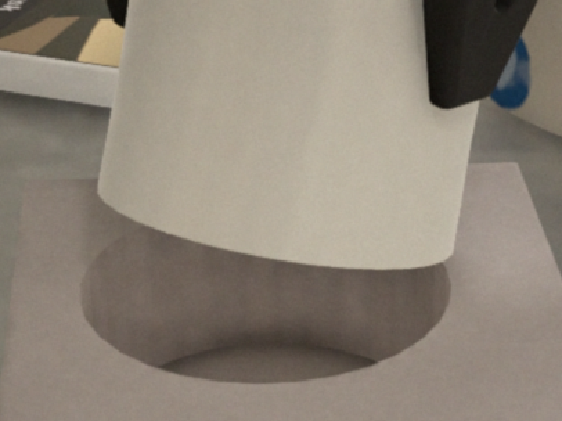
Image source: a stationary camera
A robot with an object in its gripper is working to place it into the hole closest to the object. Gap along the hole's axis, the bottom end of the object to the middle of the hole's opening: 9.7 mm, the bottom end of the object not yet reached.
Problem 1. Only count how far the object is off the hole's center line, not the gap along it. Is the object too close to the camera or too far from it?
Too far
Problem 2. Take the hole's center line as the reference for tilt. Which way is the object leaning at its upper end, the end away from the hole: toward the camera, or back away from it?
Back away from it
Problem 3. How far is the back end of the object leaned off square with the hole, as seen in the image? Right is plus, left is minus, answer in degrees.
10.8°
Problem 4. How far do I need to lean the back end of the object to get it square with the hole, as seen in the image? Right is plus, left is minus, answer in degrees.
-10.8°
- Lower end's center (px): (276, 217)
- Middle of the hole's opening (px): (265, 284)
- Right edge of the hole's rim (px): (450, 280)
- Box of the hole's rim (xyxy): [79, 201, 450, 383]
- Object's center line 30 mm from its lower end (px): (309, 31)
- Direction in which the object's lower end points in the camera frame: [-0.18, 0.95, 0.26]
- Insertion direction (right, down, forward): [-0.01, 0.86, 0.51]
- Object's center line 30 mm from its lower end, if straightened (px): (273, 41)
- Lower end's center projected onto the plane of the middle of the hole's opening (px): (277, 270)
